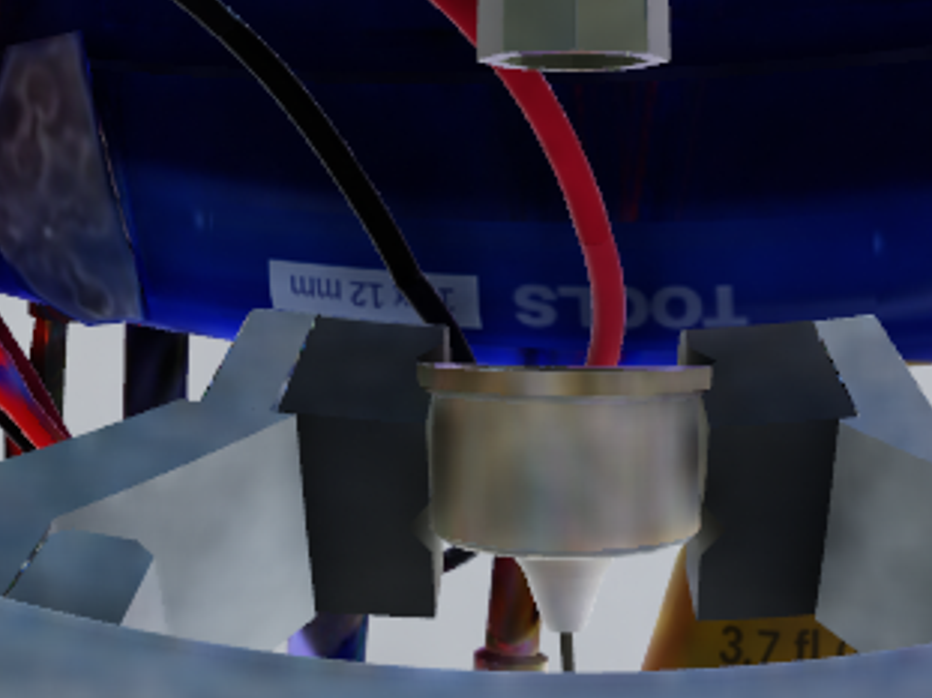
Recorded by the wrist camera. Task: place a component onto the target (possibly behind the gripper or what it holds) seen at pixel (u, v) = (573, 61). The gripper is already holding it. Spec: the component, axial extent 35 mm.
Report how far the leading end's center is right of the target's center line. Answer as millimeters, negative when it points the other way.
-1

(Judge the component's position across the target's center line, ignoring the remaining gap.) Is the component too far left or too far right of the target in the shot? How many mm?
Left, 1 mm

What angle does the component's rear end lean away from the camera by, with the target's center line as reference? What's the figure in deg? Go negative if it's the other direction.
-7

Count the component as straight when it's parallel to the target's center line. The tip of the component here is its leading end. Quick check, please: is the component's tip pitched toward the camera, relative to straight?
No

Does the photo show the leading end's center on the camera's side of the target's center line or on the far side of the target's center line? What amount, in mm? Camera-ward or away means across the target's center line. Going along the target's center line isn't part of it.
camera's side, 2 mm
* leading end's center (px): [564, 368]
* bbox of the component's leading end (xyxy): [418, 363, 711, 372]
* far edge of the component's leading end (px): [565, 366]
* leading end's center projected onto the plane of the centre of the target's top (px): [562, 58]
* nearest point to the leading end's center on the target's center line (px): [576, 365]
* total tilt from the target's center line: 7 deg
